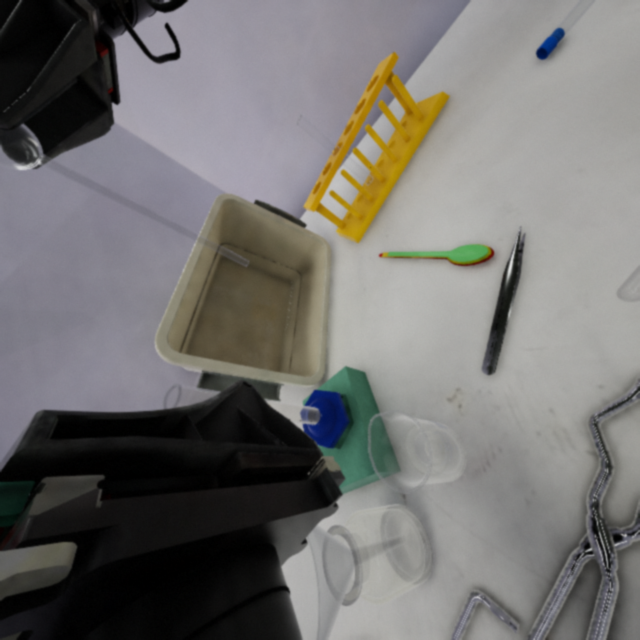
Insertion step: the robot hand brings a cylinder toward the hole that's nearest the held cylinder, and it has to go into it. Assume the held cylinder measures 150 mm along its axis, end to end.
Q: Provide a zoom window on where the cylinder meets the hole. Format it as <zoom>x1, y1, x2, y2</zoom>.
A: <zoom>80, 300, 370, 590</zoom>
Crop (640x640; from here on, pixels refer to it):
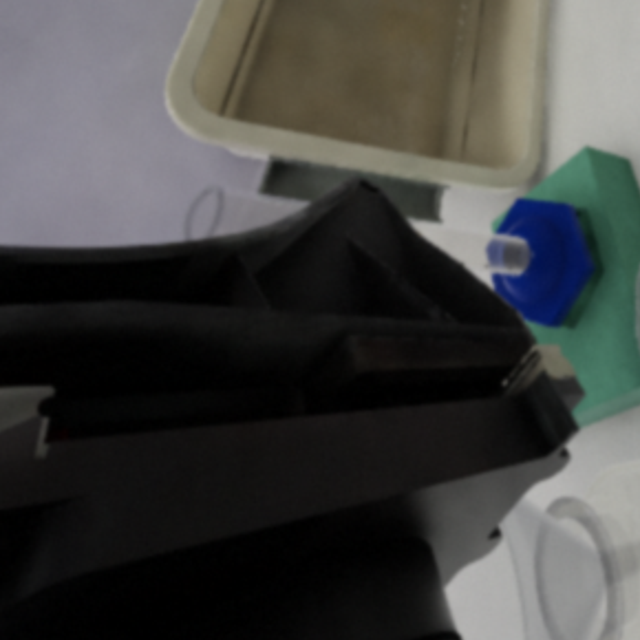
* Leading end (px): (539, 258)
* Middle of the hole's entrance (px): (559, 262)
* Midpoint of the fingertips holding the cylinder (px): (319, 202)
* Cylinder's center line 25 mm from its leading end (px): (506, 254)
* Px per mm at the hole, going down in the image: 2.2
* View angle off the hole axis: 48°
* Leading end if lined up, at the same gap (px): (531, 258)
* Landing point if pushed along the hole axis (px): (568, 262)
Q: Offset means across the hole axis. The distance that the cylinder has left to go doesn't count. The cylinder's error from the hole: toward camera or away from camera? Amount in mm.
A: Toward camera, 6.3 mm.
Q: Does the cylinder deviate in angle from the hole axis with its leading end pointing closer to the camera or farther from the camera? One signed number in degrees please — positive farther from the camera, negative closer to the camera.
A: +16
